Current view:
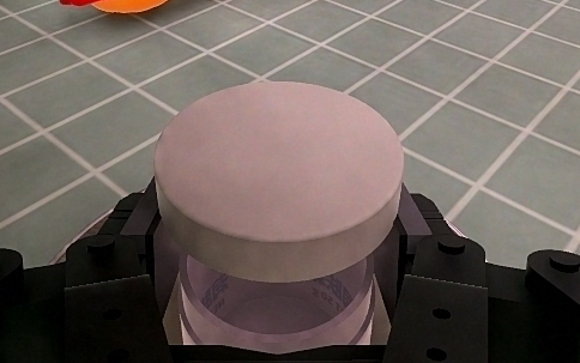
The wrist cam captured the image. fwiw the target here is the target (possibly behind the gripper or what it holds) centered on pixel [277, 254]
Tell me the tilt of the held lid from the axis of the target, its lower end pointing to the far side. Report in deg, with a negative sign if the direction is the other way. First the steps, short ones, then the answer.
If it were straight, the held lid would be seen about 48° from end-on
It's seen about 48° from end-on
Its back end leans 48 - 48 = 0°
Final answer: 0

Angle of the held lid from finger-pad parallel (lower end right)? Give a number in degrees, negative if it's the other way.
0

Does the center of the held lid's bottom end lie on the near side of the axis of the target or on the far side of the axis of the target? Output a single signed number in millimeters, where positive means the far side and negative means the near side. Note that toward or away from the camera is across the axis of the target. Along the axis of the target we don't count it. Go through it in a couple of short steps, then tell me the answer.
Lower end at (279, 186), target at (277, 254)
Gap along the axis ≈ 18.1 mm
Pushed straight on, it lands at (278, 243)
Its miss has a component of 10.5 px to the far side
Scale that way ≈ 3.26 px/mm
Offset = 10.5 / 3.26 = 3.2 mm
Final answer: 3.2
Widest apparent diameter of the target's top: 195 px
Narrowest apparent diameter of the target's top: 152 px
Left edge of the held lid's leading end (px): (160, 185)
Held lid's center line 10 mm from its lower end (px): (279, 151)
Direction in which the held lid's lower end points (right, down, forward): [-0.02, 0.85, 0.52]
